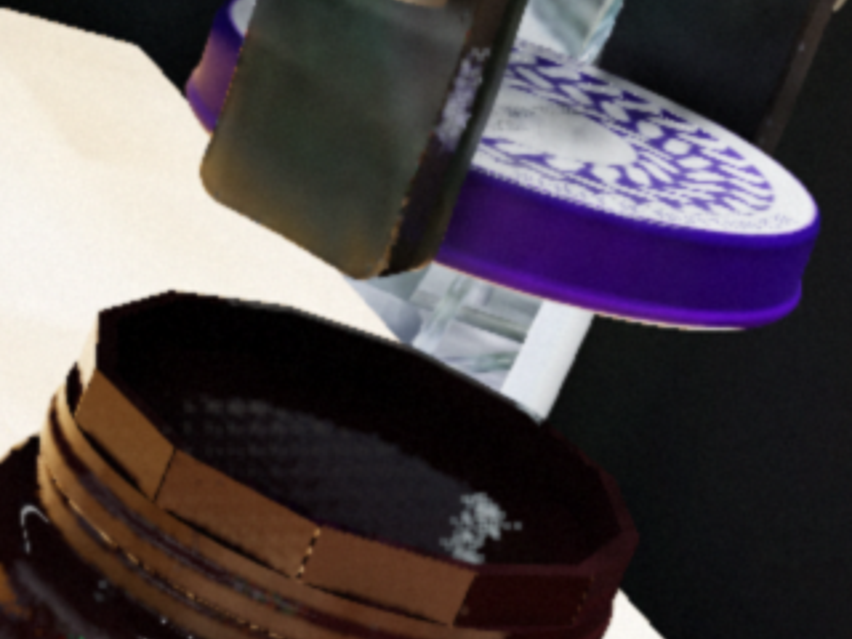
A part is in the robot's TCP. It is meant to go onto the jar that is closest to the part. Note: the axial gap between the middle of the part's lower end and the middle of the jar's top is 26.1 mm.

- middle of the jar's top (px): (374, 426)
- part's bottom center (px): (500, 191)
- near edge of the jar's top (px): (328, 528)
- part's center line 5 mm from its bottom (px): (516, 147)
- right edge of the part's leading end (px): (797, 298)
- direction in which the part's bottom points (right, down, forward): [-0.36, 0.89, 0.27]
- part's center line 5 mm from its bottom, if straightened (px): (519, 148)
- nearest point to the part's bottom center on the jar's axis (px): (470, 200)
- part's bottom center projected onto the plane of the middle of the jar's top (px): (406, 410)
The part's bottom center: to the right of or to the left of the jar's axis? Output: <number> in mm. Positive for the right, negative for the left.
2.4
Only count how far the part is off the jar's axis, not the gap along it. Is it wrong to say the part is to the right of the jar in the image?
No
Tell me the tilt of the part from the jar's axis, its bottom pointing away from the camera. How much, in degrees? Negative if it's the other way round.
1
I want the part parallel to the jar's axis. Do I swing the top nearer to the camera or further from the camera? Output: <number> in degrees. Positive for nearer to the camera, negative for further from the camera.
-1
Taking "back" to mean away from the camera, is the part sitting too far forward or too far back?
too far back
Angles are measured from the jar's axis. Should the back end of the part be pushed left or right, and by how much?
Right, 4°
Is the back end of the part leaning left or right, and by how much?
Left, 4°
